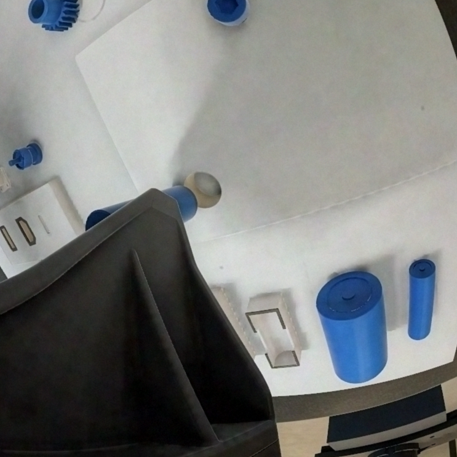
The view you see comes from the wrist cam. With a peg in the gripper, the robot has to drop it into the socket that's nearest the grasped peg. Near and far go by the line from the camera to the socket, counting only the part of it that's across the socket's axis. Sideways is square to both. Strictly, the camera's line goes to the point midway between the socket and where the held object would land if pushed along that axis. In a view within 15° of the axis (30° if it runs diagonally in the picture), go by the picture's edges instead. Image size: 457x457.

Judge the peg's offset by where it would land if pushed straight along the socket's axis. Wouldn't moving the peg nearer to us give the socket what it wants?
Yes
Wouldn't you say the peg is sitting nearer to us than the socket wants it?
No
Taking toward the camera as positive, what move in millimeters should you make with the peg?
10 mm
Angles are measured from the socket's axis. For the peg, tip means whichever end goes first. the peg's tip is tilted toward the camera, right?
no
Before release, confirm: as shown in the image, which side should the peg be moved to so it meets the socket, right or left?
Right
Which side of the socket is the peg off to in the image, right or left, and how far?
Left, 3 mm
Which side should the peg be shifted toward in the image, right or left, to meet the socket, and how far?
Right, 3 mm
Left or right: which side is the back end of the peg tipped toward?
Left
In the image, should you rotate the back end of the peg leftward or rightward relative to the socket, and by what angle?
Rightward, 13°
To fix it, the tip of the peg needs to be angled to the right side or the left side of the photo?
It needs to be angled to the left side.
